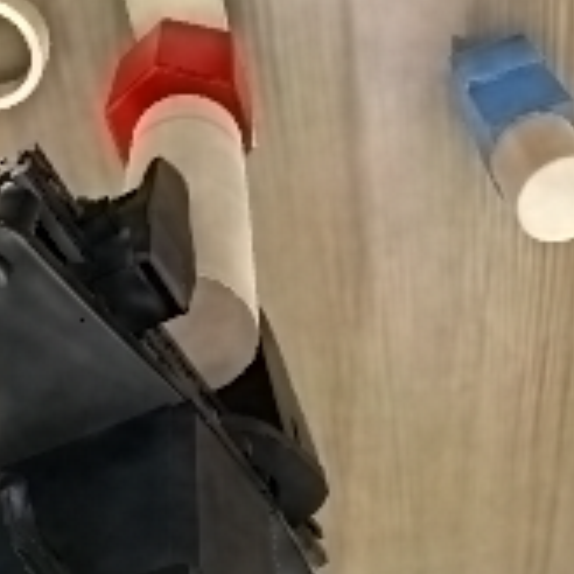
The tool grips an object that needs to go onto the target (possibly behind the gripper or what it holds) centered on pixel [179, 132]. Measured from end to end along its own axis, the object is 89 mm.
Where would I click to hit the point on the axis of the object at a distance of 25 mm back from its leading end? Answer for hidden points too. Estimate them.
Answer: [185, 185]
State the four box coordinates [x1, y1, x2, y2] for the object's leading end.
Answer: [133, 93, 242, 193]
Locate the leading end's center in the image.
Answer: [187, 144]
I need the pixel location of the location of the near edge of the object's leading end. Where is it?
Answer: [191, 93]
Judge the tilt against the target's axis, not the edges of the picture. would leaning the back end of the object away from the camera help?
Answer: yes
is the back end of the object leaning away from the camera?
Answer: no
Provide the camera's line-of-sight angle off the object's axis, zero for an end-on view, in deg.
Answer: 24°
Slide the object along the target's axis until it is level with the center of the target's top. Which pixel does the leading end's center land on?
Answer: [188, 132]
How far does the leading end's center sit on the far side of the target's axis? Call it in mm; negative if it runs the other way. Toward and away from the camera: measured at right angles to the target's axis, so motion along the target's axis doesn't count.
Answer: -0.3
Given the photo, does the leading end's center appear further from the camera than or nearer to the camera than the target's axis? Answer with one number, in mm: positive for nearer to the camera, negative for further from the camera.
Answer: 0.3
